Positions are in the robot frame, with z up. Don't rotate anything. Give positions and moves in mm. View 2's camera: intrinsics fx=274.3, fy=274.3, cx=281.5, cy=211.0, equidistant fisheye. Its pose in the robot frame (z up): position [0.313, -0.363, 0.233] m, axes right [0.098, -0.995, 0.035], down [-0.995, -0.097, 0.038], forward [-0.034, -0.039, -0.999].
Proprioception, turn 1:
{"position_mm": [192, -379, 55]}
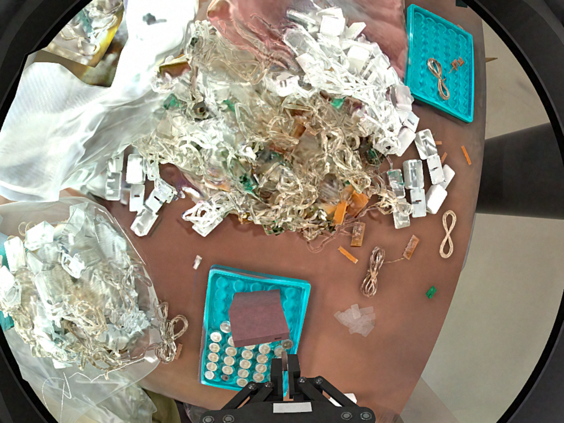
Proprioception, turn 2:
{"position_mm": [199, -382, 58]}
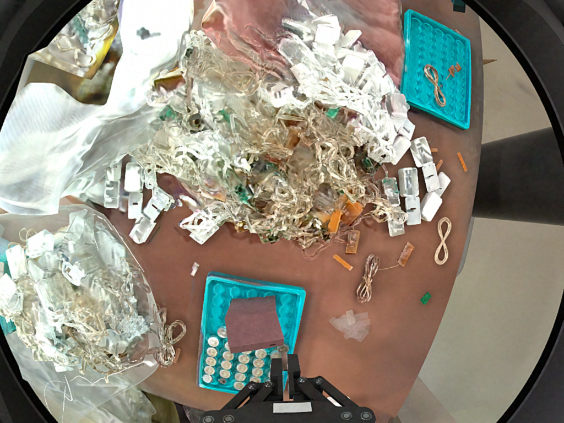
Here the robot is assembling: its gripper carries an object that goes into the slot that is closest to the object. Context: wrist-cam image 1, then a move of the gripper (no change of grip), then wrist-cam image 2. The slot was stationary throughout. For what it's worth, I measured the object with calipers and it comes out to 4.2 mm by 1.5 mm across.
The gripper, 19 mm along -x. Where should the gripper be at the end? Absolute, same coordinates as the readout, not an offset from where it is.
[180, -382, 58]
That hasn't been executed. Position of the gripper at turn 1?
[192, -379, 55]
